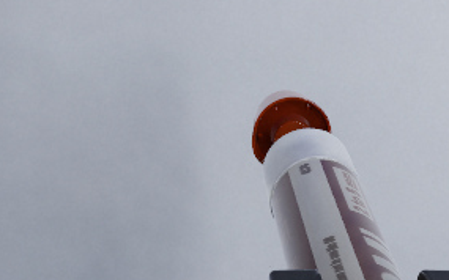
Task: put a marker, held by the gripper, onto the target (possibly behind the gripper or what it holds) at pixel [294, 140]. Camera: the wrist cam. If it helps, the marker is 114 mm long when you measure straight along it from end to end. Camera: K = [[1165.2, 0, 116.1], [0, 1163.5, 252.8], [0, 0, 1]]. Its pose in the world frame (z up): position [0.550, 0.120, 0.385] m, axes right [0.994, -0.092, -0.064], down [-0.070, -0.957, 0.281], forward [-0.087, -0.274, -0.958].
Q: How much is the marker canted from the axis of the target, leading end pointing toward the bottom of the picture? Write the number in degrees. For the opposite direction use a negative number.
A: -9
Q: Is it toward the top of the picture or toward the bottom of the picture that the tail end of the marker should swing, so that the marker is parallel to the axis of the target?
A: Up
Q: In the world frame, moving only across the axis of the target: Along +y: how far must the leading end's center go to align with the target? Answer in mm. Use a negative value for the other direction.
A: 0
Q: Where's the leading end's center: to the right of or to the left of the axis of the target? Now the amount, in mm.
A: 0 mm
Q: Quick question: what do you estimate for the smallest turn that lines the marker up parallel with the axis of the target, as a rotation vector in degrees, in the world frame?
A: [-9, -1, 0]
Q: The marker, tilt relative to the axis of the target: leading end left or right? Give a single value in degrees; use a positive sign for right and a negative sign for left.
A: -2
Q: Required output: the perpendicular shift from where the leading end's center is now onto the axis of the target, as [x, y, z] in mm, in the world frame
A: [0.1, 0.0, 0.0]
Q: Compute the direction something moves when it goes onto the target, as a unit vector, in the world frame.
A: [0.00, 0.00, -1.00]
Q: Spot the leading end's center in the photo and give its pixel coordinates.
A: (306, 169)
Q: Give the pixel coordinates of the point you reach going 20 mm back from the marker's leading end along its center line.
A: (319, 207)
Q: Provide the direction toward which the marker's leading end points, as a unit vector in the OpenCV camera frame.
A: [0.02, -0.43, 0.90]
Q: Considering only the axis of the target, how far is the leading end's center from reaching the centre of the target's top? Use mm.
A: Unclear when looking along the axis: roughly 8 to 36 mm. A look from the side would settle it.
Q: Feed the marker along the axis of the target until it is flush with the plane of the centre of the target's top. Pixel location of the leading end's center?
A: (293, 140)
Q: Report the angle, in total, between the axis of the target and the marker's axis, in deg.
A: 9
